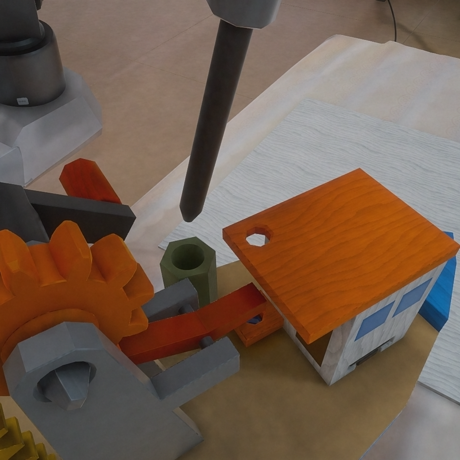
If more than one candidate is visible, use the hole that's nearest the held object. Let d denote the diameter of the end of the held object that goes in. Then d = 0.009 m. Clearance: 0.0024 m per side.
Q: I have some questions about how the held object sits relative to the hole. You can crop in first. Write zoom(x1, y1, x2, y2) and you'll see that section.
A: zoom(130, 130, 280, 280)
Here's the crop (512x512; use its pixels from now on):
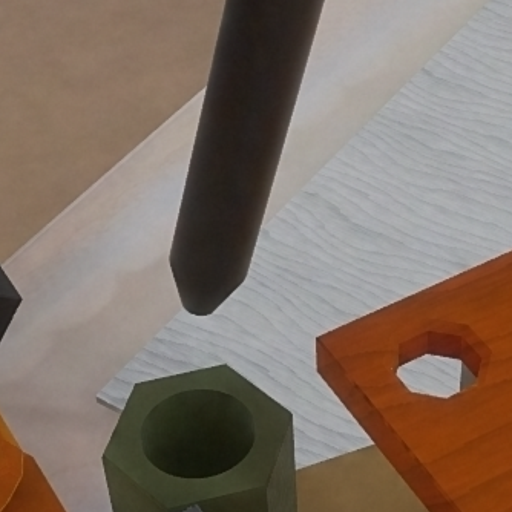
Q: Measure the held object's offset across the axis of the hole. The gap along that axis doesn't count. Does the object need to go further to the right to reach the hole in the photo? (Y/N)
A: N
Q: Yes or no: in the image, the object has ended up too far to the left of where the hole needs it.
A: No
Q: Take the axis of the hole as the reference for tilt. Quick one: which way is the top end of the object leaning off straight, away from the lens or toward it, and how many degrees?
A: Toward the lens, 4°
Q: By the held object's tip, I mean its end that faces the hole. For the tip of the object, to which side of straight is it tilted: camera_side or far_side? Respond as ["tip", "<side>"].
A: ["tip", "far_side"]
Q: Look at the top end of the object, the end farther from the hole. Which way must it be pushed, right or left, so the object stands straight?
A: Left
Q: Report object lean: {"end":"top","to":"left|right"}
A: {"end":"top","to":"right"}
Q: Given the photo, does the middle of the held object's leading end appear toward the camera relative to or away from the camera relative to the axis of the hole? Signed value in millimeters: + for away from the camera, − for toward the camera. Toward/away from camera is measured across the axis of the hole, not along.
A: 6.7
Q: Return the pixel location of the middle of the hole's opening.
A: [198, 432]
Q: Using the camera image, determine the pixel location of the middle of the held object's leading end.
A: [198, 304]
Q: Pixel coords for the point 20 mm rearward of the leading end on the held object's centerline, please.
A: [229, 179]
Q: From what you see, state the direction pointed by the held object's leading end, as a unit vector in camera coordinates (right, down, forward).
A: [-0.24, 0.64, 0.73]
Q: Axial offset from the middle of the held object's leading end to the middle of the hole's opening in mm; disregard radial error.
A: 14.9 mm
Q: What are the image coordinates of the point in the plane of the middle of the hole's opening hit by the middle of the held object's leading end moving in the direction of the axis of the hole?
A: [208, 389]
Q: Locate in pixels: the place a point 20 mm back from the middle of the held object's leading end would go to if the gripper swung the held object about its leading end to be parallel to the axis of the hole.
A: [183, 171]
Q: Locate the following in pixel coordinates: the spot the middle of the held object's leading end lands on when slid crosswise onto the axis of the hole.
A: [187, 348]
